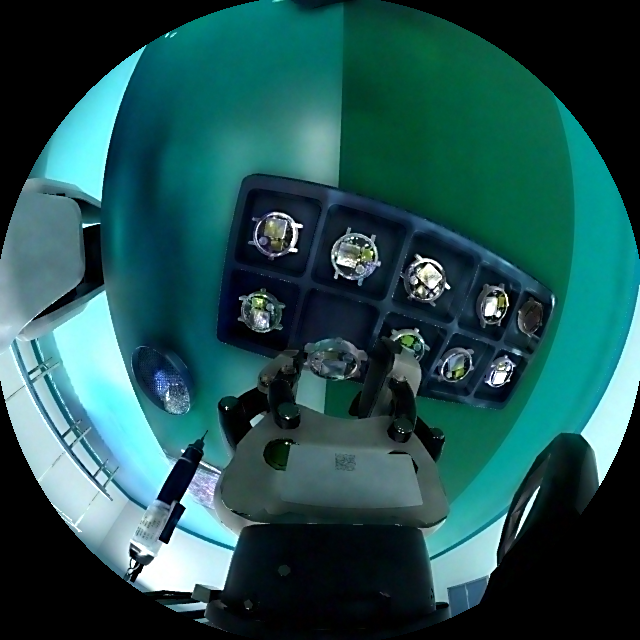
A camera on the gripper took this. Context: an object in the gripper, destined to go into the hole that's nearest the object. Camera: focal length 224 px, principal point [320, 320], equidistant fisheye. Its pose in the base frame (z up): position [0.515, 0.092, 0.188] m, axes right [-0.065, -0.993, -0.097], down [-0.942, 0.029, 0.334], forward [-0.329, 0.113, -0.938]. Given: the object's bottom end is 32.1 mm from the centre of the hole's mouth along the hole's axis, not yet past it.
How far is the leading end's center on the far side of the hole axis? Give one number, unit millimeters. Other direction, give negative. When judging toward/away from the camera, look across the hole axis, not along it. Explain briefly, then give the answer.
Leading end at [334, 355], hole at [334, 332]
Gap along the axis ≈ 32.1 mm
Pushed straight in, it lands at [335, 337]
Its miss has a component of 4.3 px to the far side
Scale that way ≈ 1.09 px/mm
Offset = 4.3 / 1.09 = 3.9 mm
Answer: 3.9

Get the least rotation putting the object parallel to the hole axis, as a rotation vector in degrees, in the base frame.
[1, 21, 0]

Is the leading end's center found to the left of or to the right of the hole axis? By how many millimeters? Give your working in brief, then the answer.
Leading end at [334, 355], hole at [334, 332]
Gap along the axis ≈ 32.1 mm
Pushed straight in, it lands at [335, 337]
Its miss has a component of 1.7 px right
Scale that way ≈ 1.19 px/mm
Offset = 1.7 / 1.19 = 1.4 mm
Answer: 1.4 mm right

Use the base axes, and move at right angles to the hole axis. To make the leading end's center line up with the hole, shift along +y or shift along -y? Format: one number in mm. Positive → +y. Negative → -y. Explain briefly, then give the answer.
Move right ≈ -1.4 mm, along [-0.12, -0.99, 0.00]
Move to the far side ≈ -4.0 mm, along [-0.99, 0.12, 0.00]
y: -1.4 × -0.99 + -4.0 × 0.12 = 0.9 mm
Answer: 0.9

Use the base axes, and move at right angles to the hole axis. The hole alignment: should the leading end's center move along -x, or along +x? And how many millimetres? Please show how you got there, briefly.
Move right ≈ -1.4 mm, along [-0.12, -0.99, 0.00]
Move to the far side ≈ -4.0 mm, along [-0.99, 0.12, 0.00]
x: -1.4 × -0.12 + -4.0 × -0.99 = 4.1 mm
Answer: 4.1 mm +x

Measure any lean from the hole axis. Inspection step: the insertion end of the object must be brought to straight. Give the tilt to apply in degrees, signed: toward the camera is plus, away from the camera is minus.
-21°
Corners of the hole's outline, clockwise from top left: [307, 286], [381, 308], [357, 372], [291, 354]
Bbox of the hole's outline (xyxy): [291, 286, 381, 372]
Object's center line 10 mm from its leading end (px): [333, 366]
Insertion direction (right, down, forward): [0.10, -0.33, 0.94]
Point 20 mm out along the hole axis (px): [333, 342]
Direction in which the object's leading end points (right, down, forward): [0.09, -0.64, 0.76]
